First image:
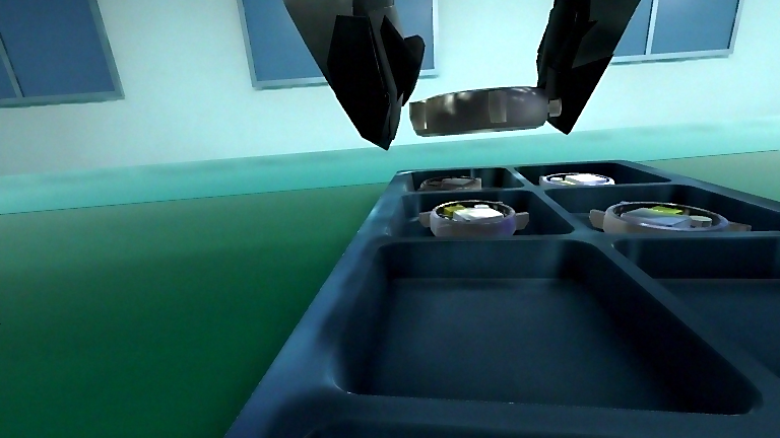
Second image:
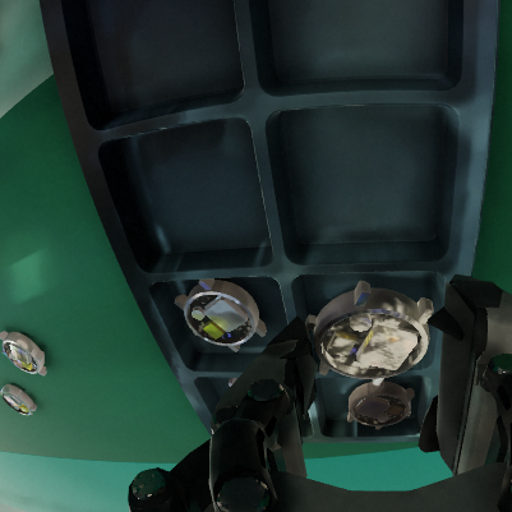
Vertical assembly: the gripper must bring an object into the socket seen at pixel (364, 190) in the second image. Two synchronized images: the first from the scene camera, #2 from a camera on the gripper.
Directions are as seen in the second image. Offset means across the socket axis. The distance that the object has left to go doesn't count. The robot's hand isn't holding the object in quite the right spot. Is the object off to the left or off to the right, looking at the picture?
It's off to the right.
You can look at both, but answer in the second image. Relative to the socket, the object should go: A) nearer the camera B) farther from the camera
A
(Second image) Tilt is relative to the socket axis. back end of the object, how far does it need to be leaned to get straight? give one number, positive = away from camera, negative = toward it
-5°
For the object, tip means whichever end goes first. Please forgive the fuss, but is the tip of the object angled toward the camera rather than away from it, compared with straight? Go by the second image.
Yes
